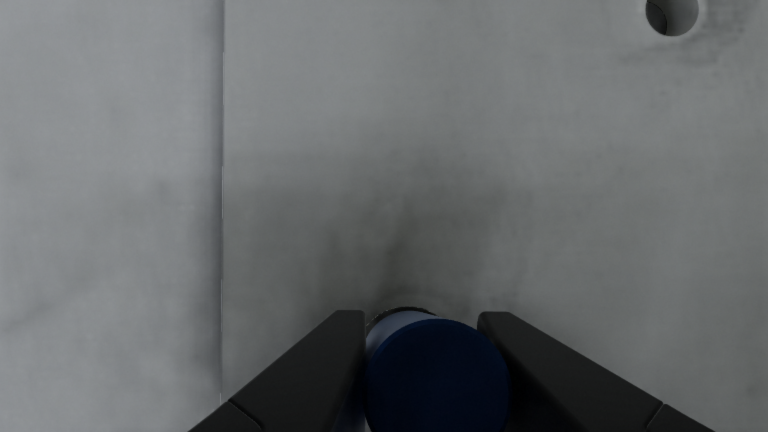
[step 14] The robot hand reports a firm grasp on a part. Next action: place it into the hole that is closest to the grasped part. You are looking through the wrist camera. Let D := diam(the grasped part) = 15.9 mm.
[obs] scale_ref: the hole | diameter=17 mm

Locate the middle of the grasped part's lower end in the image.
(409, 359)

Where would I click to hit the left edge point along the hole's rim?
(355, 358)

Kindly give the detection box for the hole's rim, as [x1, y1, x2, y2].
[355, 306, 458, 409]

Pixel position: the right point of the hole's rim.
(458, 357)

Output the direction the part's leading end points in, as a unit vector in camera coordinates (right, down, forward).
[-0.03, 0.10, 0.99]

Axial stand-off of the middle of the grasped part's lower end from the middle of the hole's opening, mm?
Can't tell exactly from nearly end-on: about 0 to 6 mm. A side view would settle it.

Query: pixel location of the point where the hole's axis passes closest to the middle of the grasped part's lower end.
(407, 360)

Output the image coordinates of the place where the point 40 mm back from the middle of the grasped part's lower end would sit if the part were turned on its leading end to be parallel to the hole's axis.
(436, 429)

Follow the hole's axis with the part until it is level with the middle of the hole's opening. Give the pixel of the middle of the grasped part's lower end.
(408, 356)

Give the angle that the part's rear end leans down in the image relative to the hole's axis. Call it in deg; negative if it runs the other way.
-7.2

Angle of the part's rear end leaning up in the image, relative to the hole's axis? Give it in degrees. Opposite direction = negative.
7.2

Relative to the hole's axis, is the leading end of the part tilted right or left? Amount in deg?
Right, 0.9°
